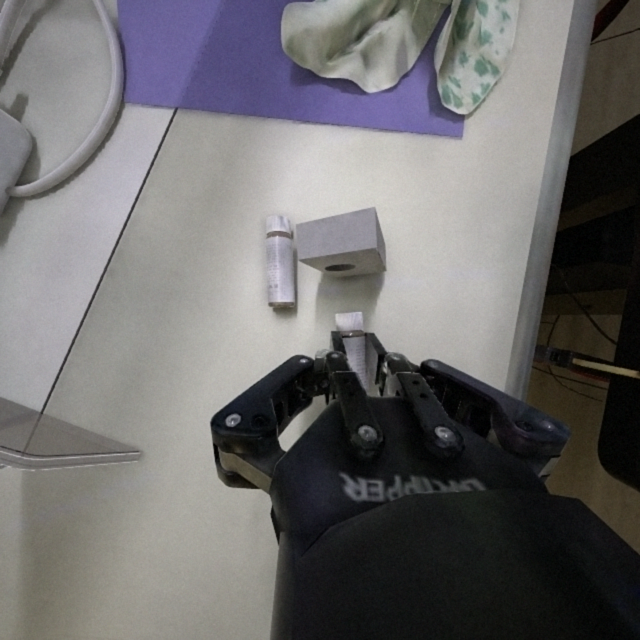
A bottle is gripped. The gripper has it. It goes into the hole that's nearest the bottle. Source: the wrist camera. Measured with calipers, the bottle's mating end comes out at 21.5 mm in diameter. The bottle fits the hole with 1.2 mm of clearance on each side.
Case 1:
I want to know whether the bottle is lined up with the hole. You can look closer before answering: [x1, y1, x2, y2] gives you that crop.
[280, 250, 430, 400]
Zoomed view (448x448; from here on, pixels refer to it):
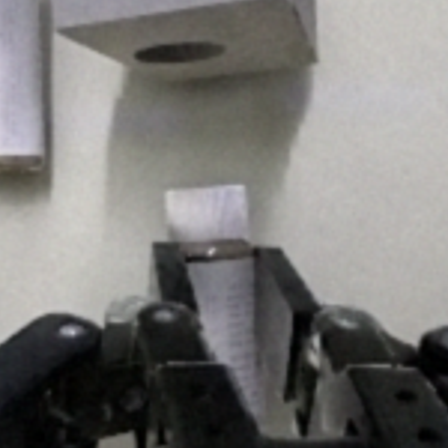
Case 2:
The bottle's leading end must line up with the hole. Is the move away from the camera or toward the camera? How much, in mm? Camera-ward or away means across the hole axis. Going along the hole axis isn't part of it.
Can't tell exactly from this view: probably between 14 mm toward and 2 mm away. I'd look again from closer, or from another side.
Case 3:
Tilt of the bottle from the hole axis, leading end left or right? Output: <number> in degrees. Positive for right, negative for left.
-1
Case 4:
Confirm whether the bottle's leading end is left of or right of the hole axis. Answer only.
Right
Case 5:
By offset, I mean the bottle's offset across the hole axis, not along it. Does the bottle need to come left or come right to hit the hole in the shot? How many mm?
Left, 5 mm
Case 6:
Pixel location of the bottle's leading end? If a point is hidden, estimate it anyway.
(204, 188)
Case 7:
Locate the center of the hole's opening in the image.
(179, 53)
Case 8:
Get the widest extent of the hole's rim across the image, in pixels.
94 px
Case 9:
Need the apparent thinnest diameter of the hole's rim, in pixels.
20 px
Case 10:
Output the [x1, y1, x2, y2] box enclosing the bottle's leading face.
[165, 185, 245, 191]
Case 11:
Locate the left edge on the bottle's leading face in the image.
(165, 191)
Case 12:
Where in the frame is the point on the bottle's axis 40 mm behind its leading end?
(215, 338)
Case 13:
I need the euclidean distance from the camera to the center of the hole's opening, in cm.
17.2 cm
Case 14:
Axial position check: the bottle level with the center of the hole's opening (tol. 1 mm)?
No
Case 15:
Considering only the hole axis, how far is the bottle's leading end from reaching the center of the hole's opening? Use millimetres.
35 mm
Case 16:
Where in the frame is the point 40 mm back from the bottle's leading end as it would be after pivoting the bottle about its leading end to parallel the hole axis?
(212, 337)
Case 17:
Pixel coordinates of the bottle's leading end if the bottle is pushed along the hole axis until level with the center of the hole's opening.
(198, 57)
